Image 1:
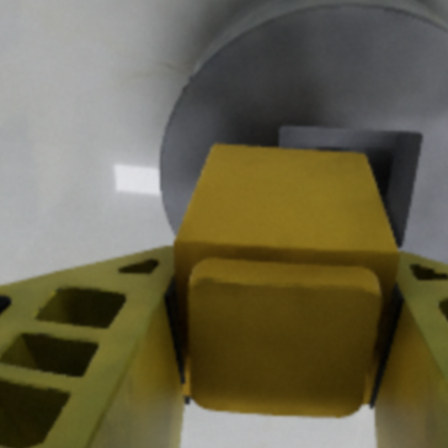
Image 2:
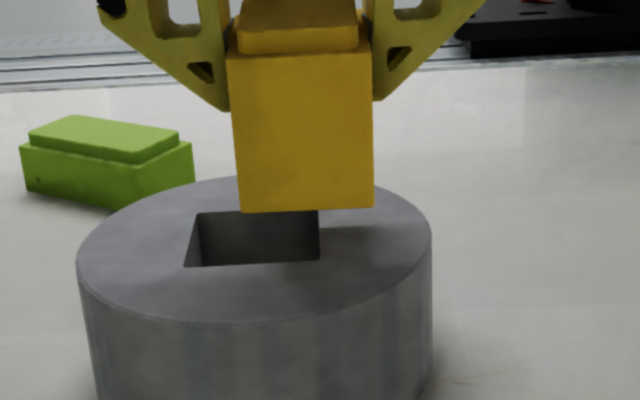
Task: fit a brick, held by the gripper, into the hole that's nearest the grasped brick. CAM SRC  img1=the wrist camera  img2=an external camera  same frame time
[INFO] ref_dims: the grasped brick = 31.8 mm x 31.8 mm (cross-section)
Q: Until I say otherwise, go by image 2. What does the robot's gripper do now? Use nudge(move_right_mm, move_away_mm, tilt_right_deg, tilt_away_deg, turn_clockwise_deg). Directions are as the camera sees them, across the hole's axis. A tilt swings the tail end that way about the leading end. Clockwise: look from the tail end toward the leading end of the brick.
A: nudge(-14.5, 2.9, 0, 6, -1)

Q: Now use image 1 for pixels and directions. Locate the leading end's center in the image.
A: [284, 217]

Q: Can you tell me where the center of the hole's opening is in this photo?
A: [345, 192]

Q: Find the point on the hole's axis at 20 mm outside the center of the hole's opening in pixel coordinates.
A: [353, 241]

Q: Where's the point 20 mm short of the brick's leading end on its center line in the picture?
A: [283, 269]

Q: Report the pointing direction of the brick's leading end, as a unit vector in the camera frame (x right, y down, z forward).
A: [0.01, -0.27, 0.96]

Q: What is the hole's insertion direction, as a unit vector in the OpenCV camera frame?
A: [0.01, -0.37, 0.93]

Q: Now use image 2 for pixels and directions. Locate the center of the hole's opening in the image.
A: [254, 235]

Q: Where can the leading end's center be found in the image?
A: [307, 179]

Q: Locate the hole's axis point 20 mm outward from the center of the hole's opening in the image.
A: [248, 162]

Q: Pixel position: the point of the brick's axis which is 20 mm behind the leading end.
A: [303, 105]

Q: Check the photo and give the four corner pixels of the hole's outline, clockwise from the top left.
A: [196, 212], [318, 206], [320, 260], [182, 267]

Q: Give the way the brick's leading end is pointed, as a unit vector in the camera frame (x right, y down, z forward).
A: [0.05, 0.88, 0.48]

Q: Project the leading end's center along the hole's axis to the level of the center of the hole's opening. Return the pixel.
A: [311, 235]

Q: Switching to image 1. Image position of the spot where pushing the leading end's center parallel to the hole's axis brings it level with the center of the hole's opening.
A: [285, 181]

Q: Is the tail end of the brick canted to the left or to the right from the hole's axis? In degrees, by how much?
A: 1° right
